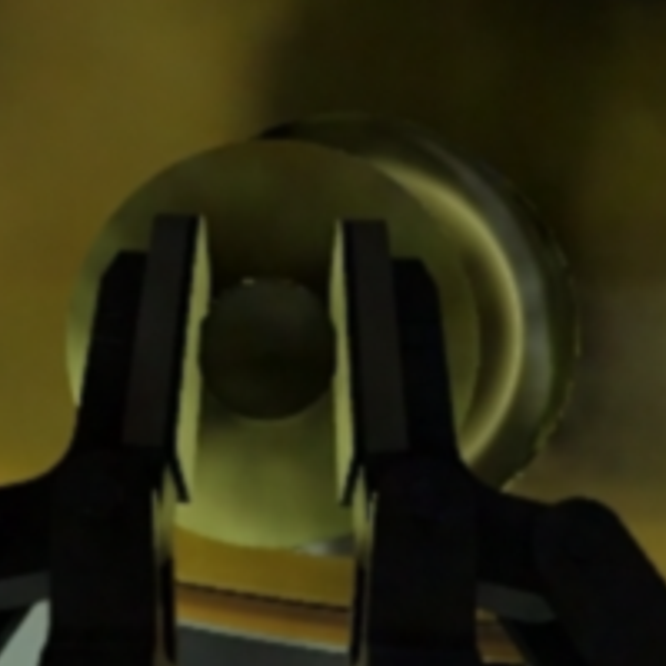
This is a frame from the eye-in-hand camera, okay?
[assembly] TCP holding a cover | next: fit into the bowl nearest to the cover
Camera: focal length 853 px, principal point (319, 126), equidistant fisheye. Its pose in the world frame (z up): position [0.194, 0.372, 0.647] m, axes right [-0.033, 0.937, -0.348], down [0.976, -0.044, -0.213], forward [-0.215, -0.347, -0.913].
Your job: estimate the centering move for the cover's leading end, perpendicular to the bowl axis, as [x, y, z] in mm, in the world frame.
[-1.4, 3.5, 0.0]
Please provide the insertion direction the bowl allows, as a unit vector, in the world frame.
[0.00, 0.00, -1.00]
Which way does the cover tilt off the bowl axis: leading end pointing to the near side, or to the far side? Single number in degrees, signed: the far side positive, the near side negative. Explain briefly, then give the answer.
Leading end at (271, 344)
20 mm back along its center line: (268, 348)
If it were straight, that would be at (220, 347)
The difference has a component of 43.9 px to the near side
At about 5.8 px/mm, that's 43.9 / 5.8 = 7.6 mm
Its tail end leans asin(7.6 / 20) = 22° that way, so its leading end points to the far side
Answer: 22
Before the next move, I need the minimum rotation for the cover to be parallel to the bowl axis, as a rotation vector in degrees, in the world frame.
[22, 1, 0]
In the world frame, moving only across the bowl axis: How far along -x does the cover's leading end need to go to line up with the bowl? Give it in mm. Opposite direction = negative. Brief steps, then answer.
Move toward the bottom of the picture ≈ -1.1 mm, along [1.00, 0.09, 0.00]
Move to the far side ≈ -3.7 mm, along [0.09, -1.00, 0.00]
x: -1.1 × 1.0 + -3.7 × 0.09 = -1.4 mm
Answer: 1.4
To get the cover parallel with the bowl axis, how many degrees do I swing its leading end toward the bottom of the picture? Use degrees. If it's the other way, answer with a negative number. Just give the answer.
1
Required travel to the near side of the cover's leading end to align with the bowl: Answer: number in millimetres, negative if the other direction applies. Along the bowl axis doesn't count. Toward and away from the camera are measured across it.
3.7
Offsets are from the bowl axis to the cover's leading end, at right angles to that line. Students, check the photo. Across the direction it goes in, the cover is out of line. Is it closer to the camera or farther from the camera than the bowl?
Farther
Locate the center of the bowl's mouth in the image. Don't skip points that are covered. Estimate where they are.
(325, 336)
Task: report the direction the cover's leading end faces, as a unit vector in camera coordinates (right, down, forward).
[-0.03, 0.23, 0.97]
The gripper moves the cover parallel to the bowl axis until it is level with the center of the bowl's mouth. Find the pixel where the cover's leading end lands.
(308, 342)
